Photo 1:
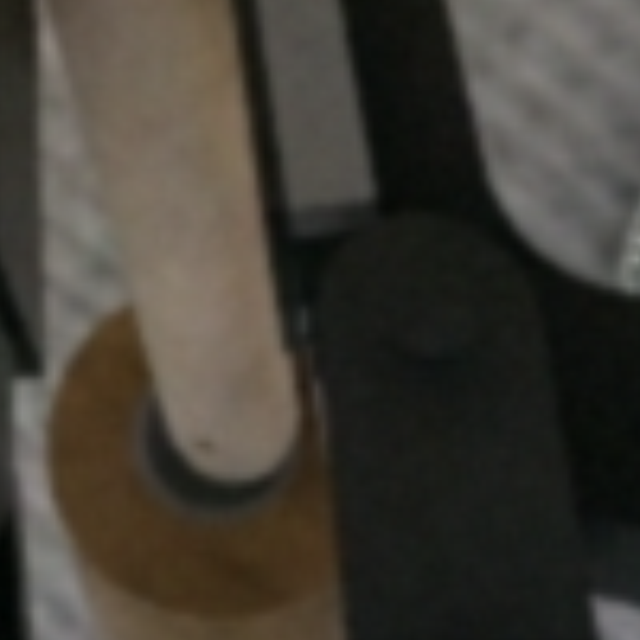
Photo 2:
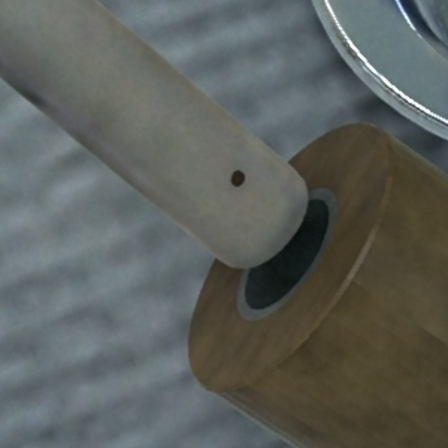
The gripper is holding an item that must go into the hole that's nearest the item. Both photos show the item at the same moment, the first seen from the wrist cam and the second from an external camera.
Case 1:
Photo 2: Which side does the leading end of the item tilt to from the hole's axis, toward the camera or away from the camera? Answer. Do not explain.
Away
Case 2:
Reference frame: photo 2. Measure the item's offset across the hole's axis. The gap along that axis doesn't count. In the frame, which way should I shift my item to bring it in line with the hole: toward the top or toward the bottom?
bottom
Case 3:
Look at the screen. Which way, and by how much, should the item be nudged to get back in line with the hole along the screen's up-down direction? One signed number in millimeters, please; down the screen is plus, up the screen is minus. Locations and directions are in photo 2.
+1.8 mm
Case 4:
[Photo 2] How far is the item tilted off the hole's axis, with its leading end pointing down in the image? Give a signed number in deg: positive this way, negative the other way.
5.0
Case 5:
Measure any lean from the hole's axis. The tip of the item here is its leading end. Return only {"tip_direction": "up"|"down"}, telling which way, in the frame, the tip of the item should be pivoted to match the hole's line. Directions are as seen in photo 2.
{"tip_direction": "up"}
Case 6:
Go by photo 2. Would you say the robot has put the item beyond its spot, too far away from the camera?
Yes
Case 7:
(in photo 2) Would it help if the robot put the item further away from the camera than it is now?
No
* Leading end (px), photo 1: (233, 417)
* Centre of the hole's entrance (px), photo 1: (215, 435)
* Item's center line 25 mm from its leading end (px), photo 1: (215, 335)
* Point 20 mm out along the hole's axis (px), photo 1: (197, 346)
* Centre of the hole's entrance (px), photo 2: (286, 254)
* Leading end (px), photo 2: (272, 227)
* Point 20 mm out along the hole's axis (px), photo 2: (170, 175)
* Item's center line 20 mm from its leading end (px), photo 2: (170, 141)
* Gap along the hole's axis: 3.2 mm
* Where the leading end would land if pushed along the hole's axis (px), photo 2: (290, 239)
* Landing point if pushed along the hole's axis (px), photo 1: (236, 431)
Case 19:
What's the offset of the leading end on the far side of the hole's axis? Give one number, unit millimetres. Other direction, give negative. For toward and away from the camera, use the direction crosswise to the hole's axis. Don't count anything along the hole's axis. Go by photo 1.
0.1
